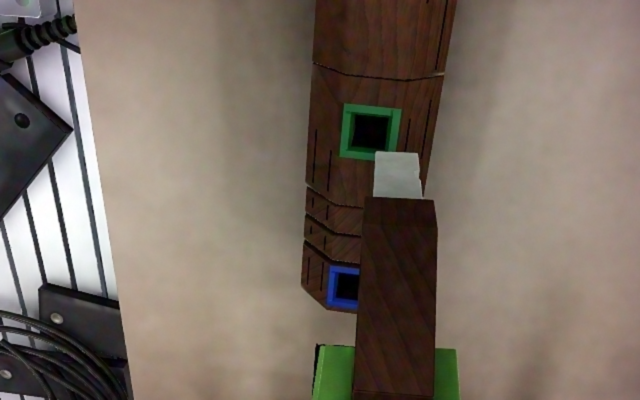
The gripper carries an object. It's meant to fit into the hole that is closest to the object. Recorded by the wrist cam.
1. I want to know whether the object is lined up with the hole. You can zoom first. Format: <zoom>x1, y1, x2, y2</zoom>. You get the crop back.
<zoom>280, 50, 480, 250</zoom>
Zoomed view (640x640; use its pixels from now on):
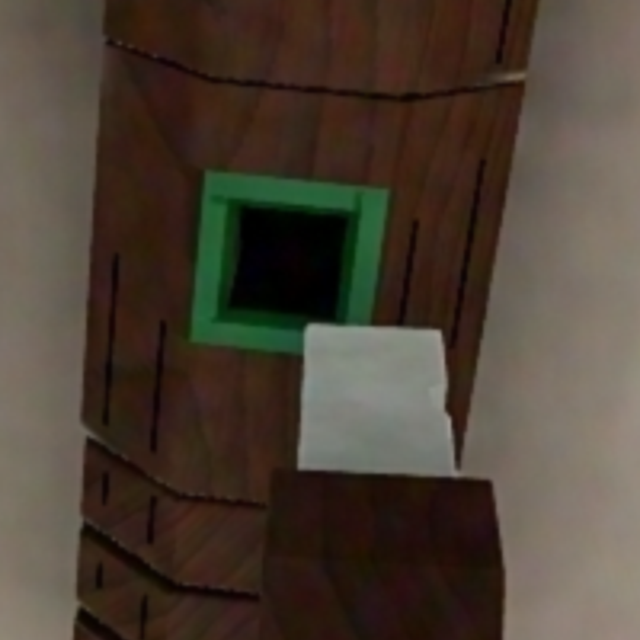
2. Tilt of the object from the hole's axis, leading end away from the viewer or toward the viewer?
toward
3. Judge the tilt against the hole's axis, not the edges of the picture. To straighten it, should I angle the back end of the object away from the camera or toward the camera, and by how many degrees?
Toward the camera, 5 degrees
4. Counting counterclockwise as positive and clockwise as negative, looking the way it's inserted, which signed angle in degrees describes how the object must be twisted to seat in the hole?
-4°
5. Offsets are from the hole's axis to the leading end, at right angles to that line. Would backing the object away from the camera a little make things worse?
No
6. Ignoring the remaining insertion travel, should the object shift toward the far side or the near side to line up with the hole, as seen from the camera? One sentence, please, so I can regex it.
It should shift toward the far side.
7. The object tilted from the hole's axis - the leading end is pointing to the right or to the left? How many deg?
1 degree left
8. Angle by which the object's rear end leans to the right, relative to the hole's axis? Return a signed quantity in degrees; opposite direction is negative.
1
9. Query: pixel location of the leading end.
(368, 369)
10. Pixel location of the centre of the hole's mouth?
(286, 267)
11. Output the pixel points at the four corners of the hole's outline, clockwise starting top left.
(231, 202), (355, 215), (340, 331), (220, 318)
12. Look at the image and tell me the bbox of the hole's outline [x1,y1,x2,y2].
[220, 202, 355, 331]
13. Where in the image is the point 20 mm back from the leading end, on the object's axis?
(370, 479)
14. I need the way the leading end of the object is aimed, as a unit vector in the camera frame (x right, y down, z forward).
[0.11, -0.51, 0.85]
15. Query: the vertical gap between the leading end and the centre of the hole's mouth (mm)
41.4
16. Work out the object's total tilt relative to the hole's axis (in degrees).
5
